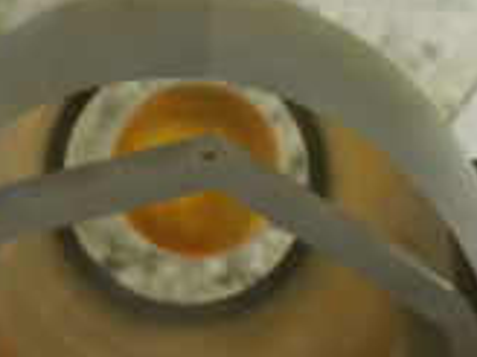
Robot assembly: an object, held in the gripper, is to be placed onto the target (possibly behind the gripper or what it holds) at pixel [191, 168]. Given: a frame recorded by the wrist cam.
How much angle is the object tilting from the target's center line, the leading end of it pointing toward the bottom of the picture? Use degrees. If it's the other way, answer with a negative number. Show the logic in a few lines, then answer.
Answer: Leading end at [186, 177]
50 mm back along its center line: [184, 204]
If it were straight, that would be at [164, 200]
The difference has a component of 4.5 px toward the bottom of the picture
At about 7.12 px/mm, that's 4.5 / 7.12 = 0.6 mm
Its tail end leans asin(0.6 / 50) = 1° that way, so its leading end points toward the top of the picture
Answer: -1
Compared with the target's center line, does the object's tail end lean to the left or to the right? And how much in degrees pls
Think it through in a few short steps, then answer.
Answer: Leading end at [186, 177]
50 mm back along its center line: [184, 204]
If it were straight, that would be at [164, 200]
The difference has a component of 19.5 px to the right
At about 6.98 px/mm, that's 19.5 / 6.98 = 2.8 mm
Its tail end leans asin(2.8 / 50) = 3° that way, so its leading end points to the left
Answer: Right, 3°
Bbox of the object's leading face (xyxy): [46, 37, 326, 321]
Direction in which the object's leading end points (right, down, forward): [0.03, 0.12, 0.99]
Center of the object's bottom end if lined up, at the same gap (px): [185, 174]
